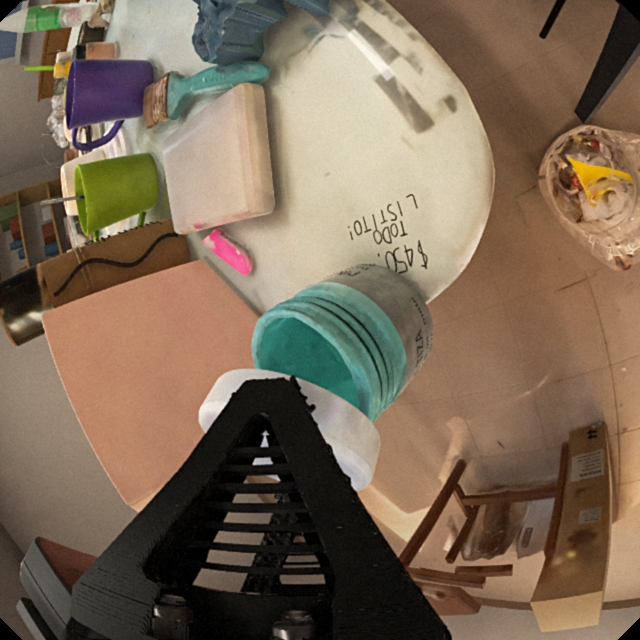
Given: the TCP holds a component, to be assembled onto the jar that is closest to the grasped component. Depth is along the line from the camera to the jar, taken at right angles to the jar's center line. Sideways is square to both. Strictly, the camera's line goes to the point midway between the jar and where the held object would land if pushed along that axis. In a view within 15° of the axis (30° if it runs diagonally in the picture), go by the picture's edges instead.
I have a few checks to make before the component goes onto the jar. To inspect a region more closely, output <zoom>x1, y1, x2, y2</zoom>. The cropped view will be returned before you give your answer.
<zoom>150, 210, 490, 550</zoom>
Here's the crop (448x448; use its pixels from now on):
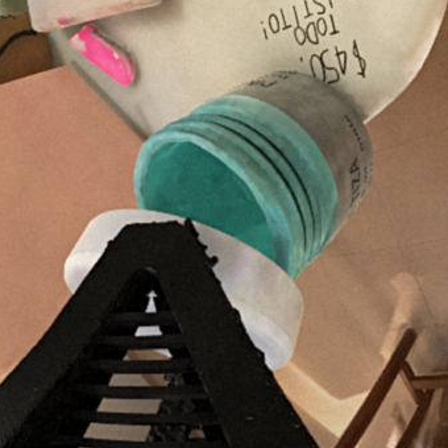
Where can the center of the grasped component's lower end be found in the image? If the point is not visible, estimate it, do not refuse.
x=189, y=282
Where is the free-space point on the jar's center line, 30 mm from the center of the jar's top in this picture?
x=131, y=278
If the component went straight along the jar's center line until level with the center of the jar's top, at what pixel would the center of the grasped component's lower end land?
x=223, y=253
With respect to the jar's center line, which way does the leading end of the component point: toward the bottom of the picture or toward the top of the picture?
up
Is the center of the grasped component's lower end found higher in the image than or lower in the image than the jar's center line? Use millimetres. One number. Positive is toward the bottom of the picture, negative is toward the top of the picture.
12
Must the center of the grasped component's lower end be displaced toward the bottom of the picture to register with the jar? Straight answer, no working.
no
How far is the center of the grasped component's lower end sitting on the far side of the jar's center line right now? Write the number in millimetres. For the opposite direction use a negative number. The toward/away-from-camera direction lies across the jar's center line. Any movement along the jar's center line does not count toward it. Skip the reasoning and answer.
-1
